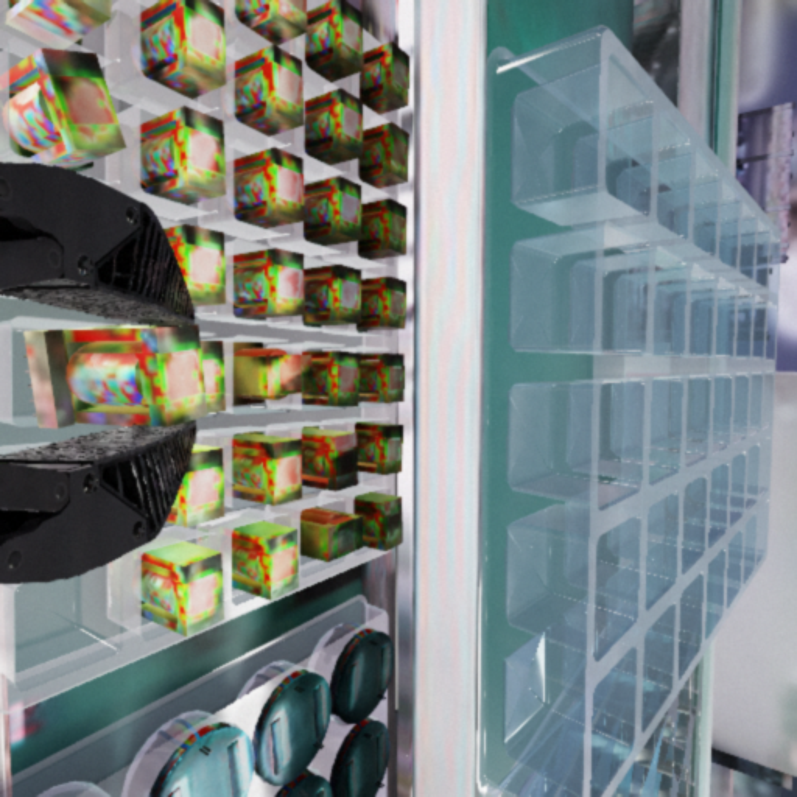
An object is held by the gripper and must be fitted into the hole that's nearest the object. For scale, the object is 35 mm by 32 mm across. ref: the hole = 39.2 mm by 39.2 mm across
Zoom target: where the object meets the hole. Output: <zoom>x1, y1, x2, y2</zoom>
<zoom>0, 270, 300, 570</zoom>
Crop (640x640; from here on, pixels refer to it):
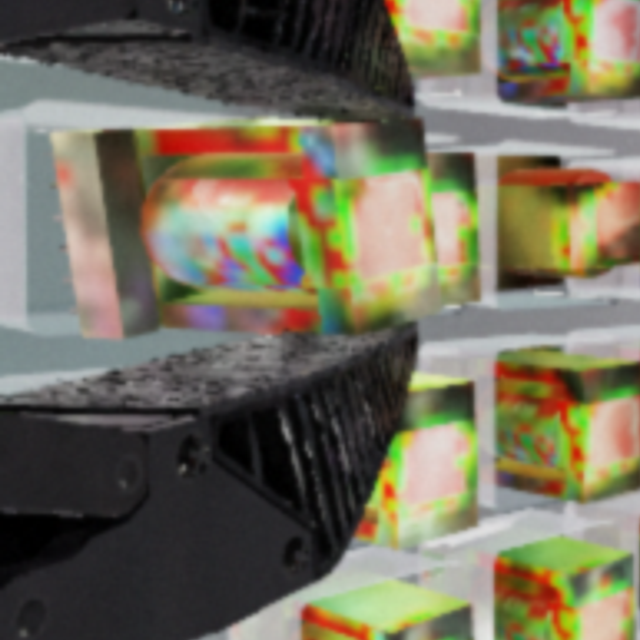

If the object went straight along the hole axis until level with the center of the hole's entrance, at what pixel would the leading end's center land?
(107, 219)

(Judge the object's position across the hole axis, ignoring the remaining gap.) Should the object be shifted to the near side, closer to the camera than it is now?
No

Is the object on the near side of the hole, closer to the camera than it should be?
Yes

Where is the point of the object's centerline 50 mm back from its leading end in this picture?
(379, 223)

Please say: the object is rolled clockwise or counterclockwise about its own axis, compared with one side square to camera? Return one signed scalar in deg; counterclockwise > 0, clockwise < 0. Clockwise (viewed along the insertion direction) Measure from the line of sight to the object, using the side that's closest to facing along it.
+9

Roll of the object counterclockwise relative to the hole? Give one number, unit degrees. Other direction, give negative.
+9

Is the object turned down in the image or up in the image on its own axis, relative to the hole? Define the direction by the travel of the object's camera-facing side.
down

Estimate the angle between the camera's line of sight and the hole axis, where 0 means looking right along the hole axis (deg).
25 degrees

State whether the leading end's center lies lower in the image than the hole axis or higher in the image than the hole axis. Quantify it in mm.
0 mm

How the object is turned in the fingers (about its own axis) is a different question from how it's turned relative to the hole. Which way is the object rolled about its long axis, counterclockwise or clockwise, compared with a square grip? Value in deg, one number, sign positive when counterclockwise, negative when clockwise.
+8

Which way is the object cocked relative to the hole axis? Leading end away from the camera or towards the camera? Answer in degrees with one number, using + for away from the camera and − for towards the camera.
-15

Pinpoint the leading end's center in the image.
(143, 220)

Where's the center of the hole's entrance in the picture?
(151, 221)

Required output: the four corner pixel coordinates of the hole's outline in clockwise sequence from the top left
(23, 98), (260, 119), (260, 326), (25, 340)
